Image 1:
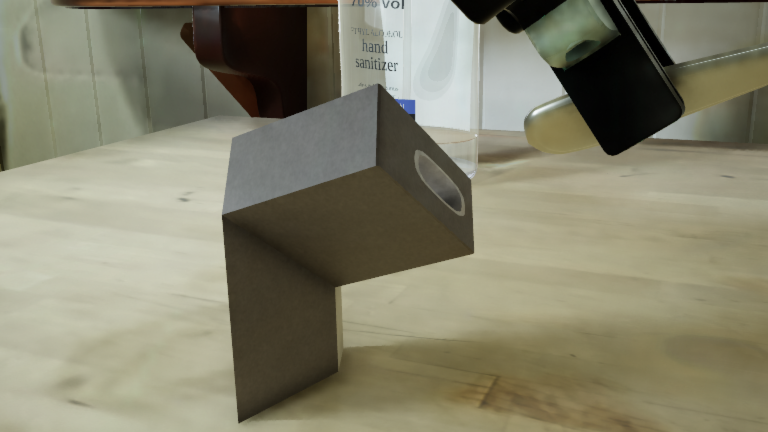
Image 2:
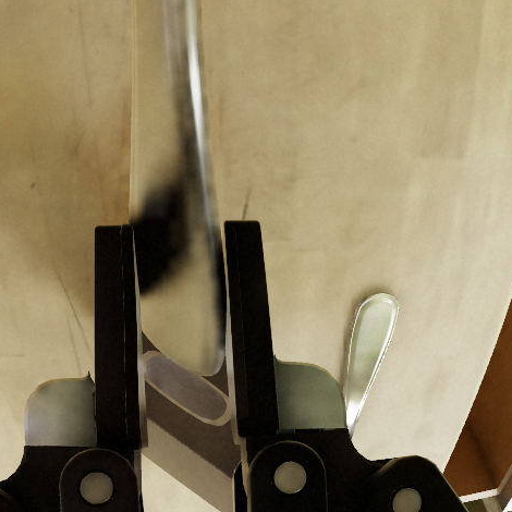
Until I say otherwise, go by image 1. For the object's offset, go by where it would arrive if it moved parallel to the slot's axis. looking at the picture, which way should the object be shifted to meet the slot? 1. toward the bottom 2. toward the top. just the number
1

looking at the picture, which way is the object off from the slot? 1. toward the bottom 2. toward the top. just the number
2
